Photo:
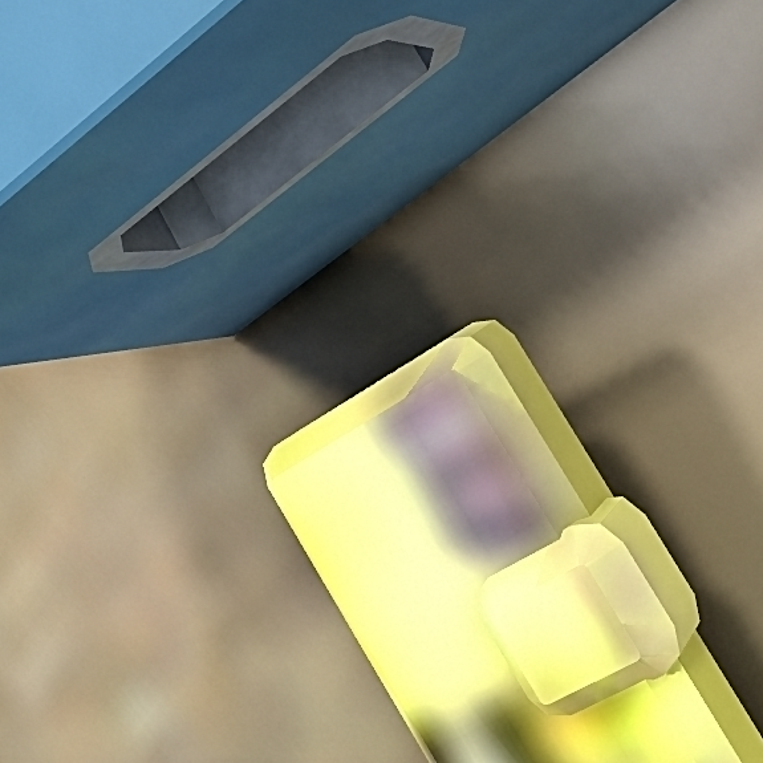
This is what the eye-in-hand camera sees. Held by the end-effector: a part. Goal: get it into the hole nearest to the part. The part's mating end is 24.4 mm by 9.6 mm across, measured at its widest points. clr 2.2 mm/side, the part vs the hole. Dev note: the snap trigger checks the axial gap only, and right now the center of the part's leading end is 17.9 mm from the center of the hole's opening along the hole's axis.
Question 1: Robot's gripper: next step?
Tilt the part's tail end 11° nearer to the camera, pivoting on its leading end. Twist it 3° clockwise, as seen from its tail end. Shift the part 2.5 mm to the right and 11.4 mm nearer to the camera. Then push it straight in.
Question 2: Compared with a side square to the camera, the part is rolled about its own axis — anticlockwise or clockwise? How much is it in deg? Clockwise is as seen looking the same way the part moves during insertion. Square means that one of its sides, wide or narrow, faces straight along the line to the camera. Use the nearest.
Anticlockwise, 31°
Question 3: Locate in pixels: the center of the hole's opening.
(277, 151)
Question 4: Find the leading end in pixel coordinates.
(372, 385)
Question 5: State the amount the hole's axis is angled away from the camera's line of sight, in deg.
71°
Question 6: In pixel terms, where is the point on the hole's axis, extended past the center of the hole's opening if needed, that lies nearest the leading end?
(387, 345)
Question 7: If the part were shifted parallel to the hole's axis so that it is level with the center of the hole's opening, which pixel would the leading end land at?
(271, 204)
